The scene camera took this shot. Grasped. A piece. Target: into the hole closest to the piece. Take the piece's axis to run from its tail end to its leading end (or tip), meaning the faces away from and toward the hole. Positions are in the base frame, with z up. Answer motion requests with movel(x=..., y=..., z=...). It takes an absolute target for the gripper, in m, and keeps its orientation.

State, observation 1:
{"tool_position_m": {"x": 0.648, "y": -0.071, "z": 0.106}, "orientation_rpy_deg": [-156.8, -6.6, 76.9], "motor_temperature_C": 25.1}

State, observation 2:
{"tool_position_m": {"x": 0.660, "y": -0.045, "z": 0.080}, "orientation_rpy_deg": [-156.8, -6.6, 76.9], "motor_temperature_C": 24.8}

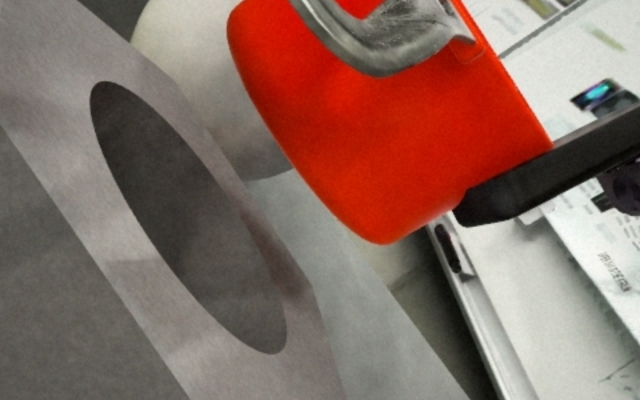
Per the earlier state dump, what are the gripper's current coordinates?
{"x": 0.660, "y": -0.045, "z": 0.080}

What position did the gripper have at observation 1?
{"x": 0.648, "y": -0.071, "z": 0.106}

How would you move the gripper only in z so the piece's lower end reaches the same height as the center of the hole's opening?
movel(x=0.660, y=-0.045, z=0.059)

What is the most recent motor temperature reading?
24.8 C
